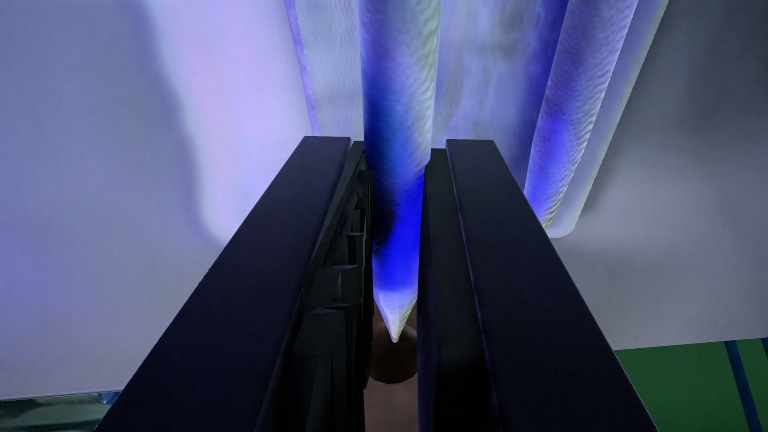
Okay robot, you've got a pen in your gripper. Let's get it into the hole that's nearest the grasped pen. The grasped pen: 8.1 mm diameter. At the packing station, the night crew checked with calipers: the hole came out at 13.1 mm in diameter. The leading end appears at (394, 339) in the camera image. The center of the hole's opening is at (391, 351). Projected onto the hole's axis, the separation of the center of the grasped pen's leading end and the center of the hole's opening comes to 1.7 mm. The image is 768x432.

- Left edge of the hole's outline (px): (357, 352)
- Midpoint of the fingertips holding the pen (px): (395, 236)
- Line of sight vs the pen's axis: 25 deg
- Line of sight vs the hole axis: 24 deg
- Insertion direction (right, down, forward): [0.03, 0.61, 0.79]
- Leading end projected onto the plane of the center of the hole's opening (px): (395, 343)
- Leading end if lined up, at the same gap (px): (391, 347)
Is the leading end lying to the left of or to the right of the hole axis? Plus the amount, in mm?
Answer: 0.8 mm right
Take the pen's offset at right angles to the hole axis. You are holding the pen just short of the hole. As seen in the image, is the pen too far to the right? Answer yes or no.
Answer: Yes
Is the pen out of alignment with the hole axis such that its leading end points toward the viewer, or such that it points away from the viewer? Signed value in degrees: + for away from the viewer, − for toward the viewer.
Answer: 0
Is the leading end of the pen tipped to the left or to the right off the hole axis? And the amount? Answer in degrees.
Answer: 1 deg left
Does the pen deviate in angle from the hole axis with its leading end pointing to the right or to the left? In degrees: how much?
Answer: 1 deg left
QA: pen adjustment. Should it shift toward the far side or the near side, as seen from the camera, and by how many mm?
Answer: Near side, 1.7 mm
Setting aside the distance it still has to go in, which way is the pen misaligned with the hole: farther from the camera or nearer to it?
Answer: Farther
